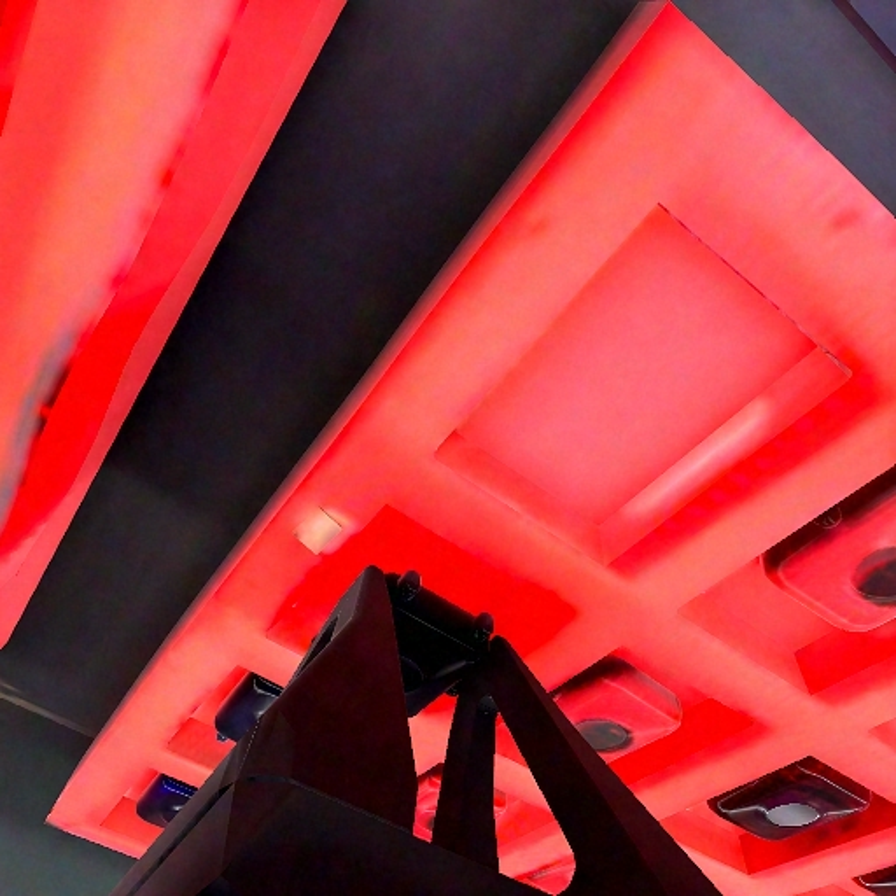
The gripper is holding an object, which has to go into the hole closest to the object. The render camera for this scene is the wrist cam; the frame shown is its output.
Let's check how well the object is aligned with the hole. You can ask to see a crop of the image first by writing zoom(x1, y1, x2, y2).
zoom(190, 390, 650, 850)
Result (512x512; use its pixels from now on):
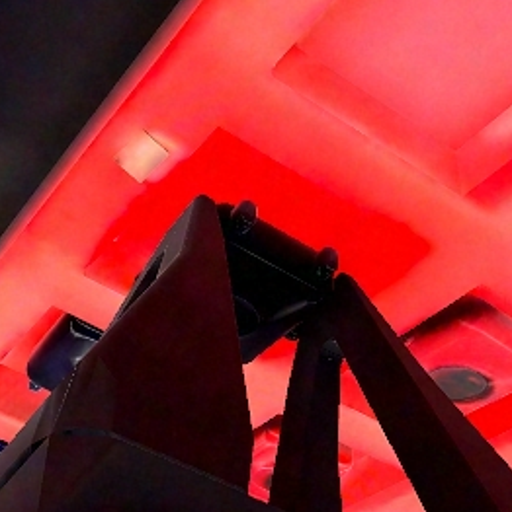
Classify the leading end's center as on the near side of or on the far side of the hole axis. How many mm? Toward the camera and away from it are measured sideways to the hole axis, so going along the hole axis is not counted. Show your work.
Leading end at [231, 275], hole at [234, 257]
Gap along the axis ≈ 1.1 mm
Pushed straight in, it lands at [231, 271]
Its miss has a component of 14.8 px to the far side
Scale that way ≈ 2.84 px/mm
Offset = 14.8 / 2.84 = 5.2 mm
So: Far side, 5.2 mm
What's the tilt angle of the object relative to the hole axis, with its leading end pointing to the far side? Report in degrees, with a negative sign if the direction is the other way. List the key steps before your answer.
If it were straight, the object would be seen about 52° from end-on
It's seen about 51° from end-on
Its rear end leans 52 - 51 = 1° to the near side, so its leading end points to the far side
So: 1
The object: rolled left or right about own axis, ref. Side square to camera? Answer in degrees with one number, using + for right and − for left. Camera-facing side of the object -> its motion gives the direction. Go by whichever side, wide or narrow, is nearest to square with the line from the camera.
26
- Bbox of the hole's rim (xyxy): [80, 122, 407, 358]
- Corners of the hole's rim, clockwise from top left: [219, 122], [407, 237], [245, 358], [80, 274]
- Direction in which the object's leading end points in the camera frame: [0.08, -0.54, 0.84]
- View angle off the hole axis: 51°
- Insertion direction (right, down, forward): [0.10, -0.56, 0.82]
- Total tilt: 1°
